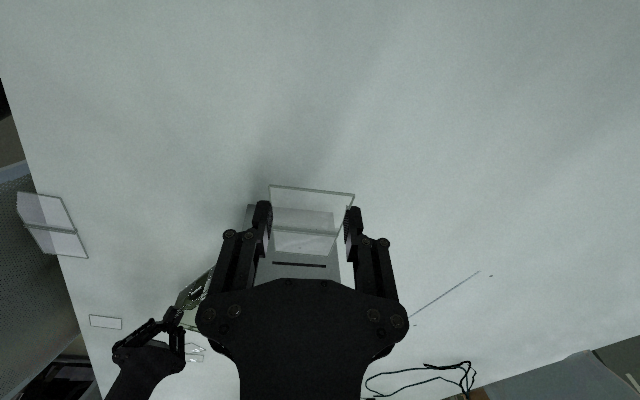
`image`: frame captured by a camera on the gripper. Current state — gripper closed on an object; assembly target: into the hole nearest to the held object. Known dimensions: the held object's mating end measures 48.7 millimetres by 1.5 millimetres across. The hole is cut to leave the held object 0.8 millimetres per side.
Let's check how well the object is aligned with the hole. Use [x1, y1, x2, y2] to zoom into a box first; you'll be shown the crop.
[160, 100, 370, 310]
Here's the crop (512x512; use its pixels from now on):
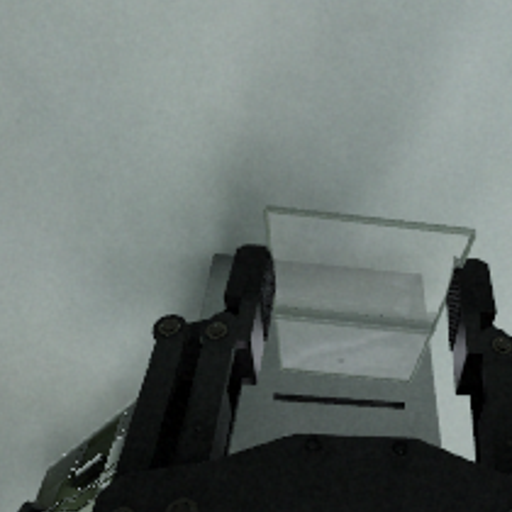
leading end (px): (346,375)
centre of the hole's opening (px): (340,401)
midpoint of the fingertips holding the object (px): (363,270)
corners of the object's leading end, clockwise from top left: (280,366), (411,379), (411,383), (280,370)
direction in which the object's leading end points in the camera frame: [-0.11, 0.50, 0.86]
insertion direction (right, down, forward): [-0.19, 0.72, 0.66]
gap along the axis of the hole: 14 mm
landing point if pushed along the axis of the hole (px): (341,395)
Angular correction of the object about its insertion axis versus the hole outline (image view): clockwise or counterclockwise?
counterclockwise
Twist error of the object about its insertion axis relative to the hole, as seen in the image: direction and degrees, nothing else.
clockwise 4°
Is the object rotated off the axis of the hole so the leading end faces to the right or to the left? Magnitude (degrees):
1 deg right
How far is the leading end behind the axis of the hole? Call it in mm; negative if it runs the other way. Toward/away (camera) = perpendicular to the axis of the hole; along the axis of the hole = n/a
2
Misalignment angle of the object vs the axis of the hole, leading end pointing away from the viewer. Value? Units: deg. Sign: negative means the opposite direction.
18
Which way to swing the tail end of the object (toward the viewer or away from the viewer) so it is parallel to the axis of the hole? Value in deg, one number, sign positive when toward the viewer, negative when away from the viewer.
-18
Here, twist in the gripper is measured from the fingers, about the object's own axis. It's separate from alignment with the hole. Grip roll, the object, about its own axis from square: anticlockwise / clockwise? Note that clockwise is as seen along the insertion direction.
clockwise
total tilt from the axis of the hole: 18 deg
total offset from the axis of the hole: 2 mm
